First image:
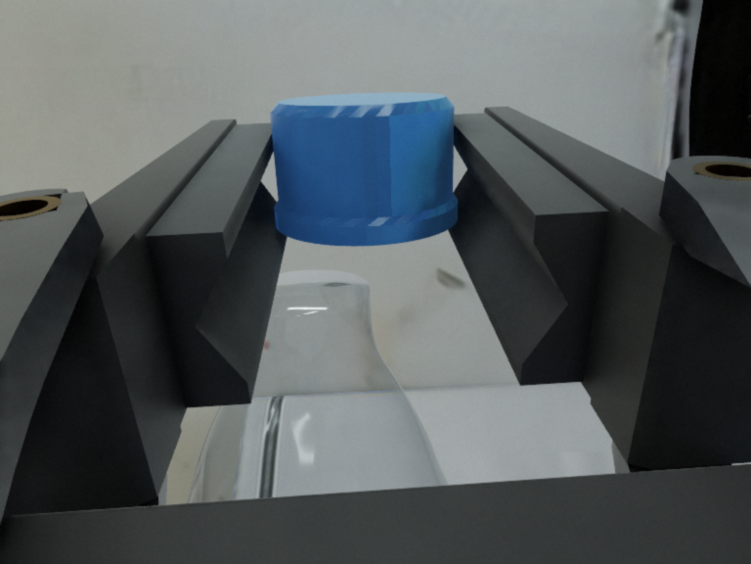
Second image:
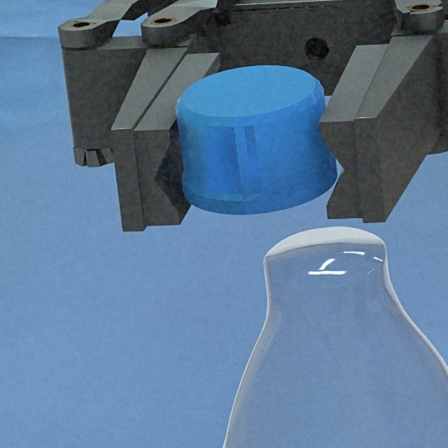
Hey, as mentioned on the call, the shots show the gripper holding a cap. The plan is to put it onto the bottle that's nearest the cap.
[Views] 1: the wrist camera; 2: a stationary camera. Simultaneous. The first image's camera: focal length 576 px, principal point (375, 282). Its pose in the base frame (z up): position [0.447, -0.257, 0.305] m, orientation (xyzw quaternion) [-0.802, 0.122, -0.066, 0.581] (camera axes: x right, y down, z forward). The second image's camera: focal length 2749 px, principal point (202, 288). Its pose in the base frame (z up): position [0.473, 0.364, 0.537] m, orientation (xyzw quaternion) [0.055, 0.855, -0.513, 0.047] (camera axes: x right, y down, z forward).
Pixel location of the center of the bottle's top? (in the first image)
(304, 288)
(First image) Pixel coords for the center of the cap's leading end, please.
(366, 218)
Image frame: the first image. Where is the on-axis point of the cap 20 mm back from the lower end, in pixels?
(361, 103)
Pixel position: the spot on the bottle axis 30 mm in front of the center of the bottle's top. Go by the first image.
(291, 133)
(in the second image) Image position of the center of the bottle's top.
(324, 255)
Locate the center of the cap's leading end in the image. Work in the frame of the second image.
(260, 182)
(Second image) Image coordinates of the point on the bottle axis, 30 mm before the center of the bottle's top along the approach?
(307, 127)
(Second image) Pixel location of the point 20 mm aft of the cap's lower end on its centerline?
(249, 94)
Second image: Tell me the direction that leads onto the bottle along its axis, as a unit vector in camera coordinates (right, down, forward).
[0.14, 0.87, 0.47]
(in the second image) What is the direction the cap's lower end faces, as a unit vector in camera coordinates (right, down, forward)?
[0.13, 0.90, 0.42]
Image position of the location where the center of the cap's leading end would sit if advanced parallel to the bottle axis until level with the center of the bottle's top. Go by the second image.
(269, 244)
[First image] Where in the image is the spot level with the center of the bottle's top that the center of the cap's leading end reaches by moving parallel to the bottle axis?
(369, 295)
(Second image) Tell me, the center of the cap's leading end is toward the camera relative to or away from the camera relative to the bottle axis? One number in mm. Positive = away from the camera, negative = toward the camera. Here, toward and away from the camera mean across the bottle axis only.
8
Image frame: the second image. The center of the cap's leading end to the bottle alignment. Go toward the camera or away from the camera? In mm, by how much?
toward, 8 mm
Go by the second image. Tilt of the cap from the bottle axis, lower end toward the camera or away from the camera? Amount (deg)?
toward, 3°
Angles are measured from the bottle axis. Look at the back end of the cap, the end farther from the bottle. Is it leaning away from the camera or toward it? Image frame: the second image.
Away
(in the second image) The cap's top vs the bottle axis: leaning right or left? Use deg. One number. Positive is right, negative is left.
1
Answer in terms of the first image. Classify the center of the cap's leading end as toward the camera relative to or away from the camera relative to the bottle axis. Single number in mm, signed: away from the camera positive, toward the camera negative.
-6
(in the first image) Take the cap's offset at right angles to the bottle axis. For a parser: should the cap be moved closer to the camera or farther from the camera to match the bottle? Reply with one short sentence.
It should be moved farther from the camera.
